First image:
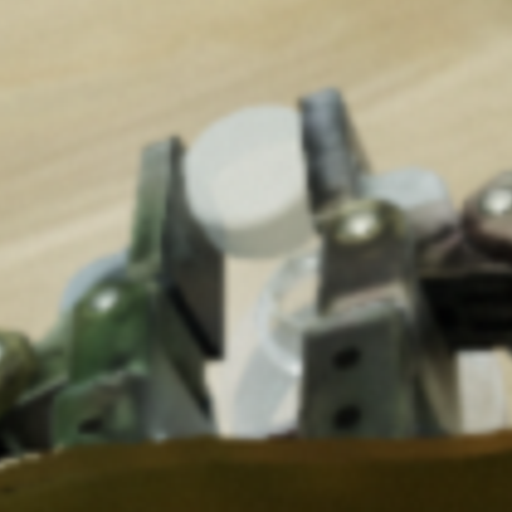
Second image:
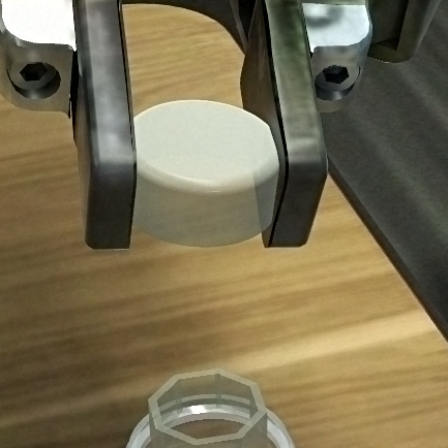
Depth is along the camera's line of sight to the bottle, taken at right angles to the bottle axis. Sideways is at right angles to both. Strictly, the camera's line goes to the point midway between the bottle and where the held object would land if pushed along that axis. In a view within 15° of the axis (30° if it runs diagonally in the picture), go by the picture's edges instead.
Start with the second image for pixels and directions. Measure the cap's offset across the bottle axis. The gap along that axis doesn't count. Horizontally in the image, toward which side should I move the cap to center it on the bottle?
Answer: The right.
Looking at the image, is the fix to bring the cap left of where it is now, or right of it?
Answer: The fix is to bring it right.
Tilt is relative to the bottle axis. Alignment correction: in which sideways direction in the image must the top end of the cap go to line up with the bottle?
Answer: Left
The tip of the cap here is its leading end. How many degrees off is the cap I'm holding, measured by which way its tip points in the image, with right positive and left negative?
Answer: -5.7°
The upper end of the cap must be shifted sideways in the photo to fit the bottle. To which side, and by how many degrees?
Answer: Left, 5.7°
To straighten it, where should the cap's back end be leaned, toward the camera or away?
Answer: It should be leaned away from the camera.
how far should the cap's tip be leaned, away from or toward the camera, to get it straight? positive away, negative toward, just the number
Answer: -1.8°
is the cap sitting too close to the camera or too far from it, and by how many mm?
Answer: too far from the camera, 4.6 mm
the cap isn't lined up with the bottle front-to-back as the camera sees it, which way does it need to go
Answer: forward, toward the camera
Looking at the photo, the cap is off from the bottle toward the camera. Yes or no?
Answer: No
